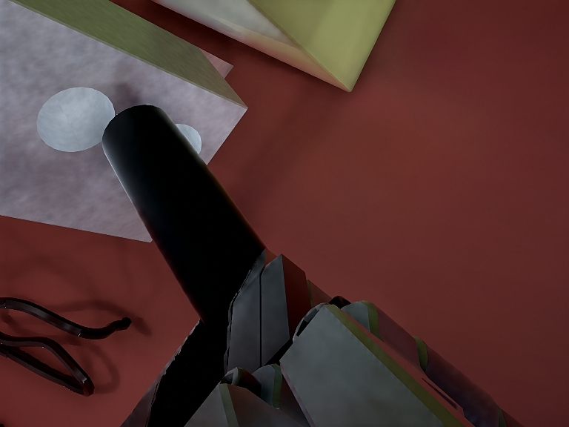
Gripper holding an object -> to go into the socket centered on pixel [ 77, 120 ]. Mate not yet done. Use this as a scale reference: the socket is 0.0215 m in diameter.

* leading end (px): [136, 134]
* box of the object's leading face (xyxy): [100, 102, 171, 164]
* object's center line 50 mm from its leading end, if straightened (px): [216, 266]
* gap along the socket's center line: 17.2 mm
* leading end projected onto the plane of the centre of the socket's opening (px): [115, 99]

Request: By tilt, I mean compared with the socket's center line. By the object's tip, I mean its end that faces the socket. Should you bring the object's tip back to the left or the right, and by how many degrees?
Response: The right, 1.6°

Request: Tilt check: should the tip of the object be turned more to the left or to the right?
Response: right

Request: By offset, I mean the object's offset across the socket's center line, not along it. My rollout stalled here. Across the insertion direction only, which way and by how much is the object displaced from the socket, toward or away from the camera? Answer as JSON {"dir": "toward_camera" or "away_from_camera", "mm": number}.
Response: {"dir": "toward_camera", "mm": 0.6}
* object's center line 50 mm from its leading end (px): [222, 262]
